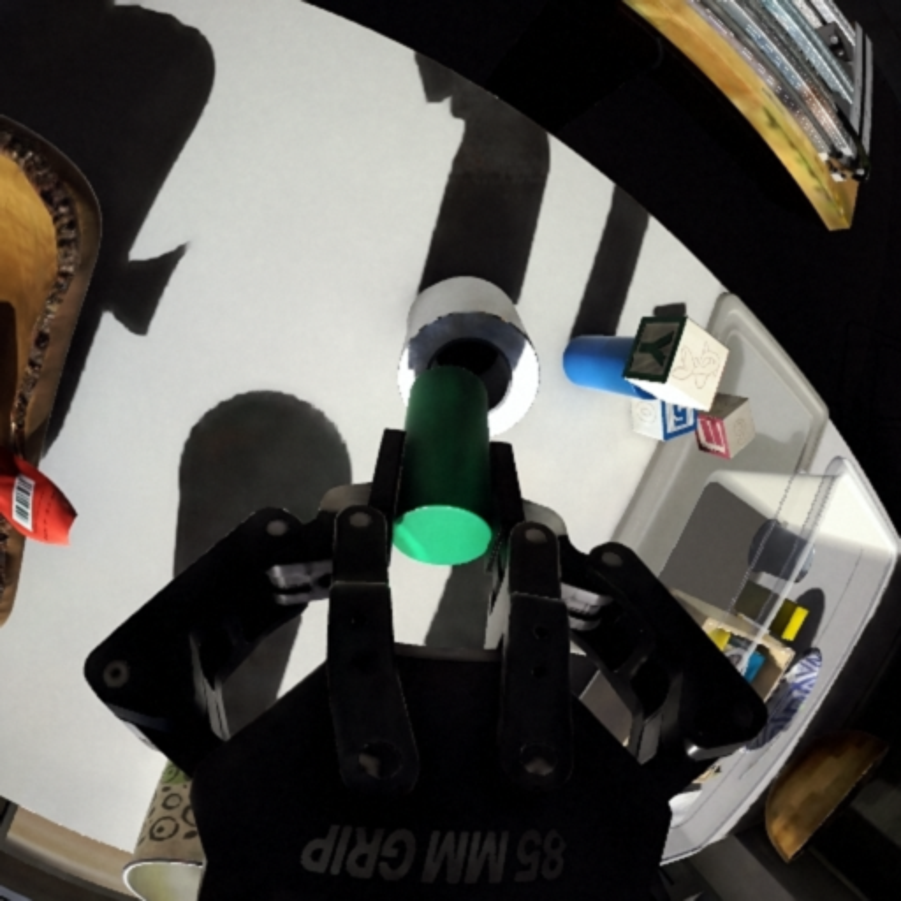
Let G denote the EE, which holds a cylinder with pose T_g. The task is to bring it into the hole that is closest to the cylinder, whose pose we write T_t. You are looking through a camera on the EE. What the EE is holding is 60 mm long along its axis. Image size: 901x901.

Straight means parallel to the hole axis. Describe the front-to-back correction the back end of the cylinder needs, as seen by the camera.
Leaning toward the camera
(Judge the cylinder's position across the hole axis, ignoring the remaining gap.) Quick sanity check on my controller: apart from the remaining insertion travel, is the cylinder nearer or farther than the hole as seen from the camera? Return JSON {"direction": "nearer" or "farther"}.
{"direction": "farther"}
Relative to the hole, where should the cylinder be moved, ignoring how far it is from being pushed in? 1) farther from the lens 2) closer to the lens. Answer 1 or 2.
2
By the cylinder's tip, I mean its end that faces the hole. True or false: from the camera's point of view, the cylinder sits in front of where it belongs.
False
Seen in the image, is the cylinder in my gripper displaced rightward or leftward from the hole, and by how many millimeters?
Leftward, 7.9 mm
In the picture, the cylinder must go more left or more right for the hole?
More right
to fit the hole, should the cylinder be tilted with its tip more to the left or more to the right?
left
